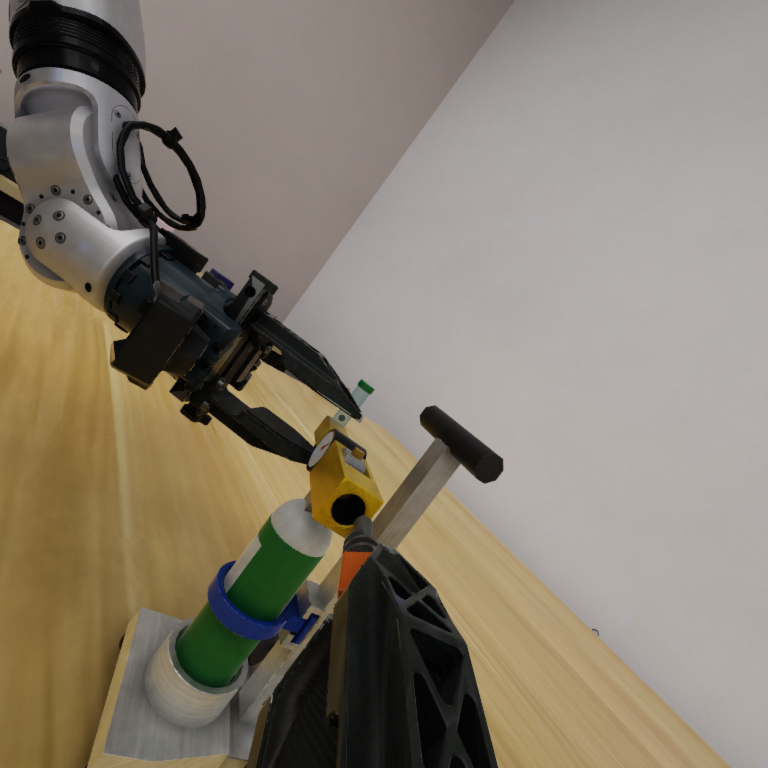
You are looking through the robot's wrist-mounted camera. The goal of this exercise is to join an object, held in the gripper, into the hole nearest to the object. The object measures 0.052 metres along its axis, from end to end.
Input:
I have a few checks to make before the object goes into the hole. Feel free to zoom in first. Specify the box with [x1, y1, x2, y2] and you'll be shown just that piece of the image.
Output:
[300, 460, 410, 570]
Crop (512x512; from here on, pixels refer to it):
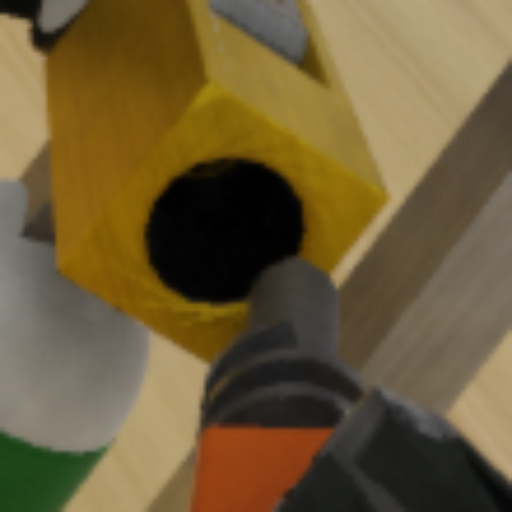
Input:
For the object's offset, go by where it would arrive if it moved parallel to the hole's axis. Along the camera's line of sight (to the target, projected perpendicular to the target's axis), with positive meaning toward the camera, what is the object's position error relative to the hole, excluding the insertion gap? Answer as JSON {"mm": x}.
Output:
{"mm": -2.4}
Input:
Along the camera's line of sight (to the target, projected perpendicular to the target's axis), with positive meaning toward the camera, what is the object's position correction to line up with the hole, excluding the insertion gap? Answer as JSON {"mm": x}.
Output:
{"mm": 2.4}
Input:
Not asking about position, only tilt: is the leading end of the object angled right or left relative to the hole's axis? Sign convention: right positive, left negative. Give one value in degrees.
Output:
11
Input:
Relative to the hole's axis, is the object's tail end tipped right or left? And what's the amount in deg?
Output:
left, 11°
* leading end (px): (296, 269)
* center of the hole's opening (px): (227, 234)
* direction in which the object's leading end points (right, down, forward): [0.00, -0.27, 0.96]
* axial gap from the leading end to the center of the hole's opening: 3.9 mm
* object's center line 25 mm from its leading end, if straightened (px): (346, 456)
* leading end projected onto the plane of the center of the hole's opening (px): (290, 245)
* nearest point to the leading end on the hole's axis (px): (232, 258)
